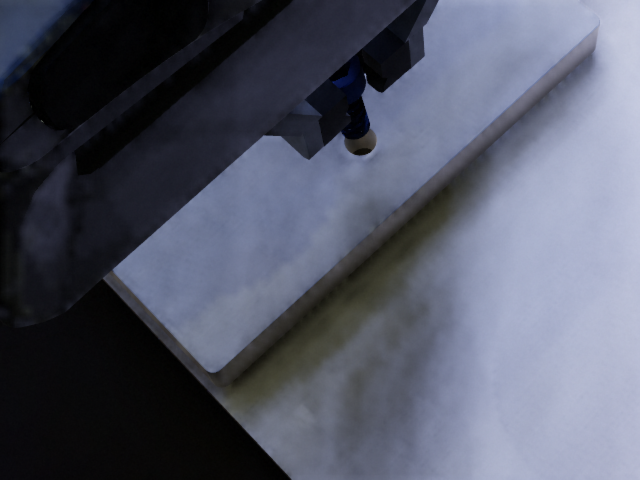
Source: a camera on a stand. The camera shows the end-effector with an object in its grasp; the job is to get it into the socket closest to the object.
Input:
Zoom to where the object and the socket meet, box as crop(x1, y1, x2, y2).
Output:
crop(270, 80, 430, 240)
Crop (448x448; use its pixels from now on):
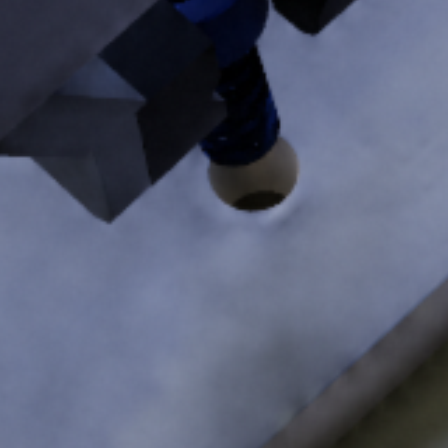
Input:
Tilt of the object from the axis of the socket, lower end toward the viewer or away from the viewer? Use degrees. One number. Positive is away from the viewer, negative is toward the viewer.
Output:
-6
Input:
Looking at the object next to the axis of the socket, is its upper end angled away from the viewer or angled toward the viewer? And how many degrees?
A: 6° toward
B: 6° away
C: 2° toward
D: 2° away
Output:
B
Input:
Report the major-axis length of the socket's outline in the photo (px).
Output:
89 px
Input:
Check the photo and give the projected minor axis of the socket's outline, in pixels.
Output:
79 px
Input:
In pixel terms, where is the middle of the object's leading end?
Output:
(239, 133)
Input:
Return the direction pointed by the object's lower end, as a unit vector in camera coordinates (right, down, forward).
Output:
[0.20, 0.46, 0.87]
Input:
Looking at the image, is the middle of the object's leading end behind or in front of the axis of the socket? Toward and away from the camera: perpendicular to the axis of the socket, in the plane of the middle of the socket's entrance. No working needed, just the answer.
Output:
In front
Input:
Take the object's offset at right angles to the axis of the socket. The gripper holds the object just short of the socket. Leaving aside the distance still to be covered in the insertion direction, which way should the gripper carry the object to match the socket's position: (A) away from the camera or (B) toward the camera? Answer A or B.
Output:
A
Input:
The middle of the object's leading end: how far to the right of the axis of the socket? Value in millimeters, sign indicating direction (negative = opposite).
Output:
-0.7
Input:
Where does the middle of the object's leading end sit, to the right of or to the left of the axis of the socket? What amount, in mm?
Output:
Left, 0.7 mm
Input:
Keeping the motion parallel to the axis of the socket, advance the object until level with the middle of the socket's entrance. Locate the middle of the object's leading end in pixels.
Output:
(252, 203)
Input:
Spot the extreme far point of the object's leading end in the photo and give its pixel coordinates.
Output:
(234, 98)
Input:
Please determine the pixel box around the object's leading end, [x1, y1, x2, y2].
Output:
[198, 97, 281, 169]
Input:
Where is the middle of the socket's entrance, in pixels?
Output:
(253, 170)
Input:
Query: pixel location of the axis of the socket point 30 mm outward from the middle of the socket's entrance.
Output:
(228, 24)
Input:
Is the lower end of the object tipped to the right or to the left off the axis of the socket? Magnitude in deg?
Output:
Right, 5°
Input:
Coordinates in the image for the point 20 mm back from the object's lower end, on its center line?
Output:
(201, 17)
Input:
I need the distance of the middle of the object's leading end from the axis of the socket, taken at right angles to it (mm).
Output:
3.7 mm
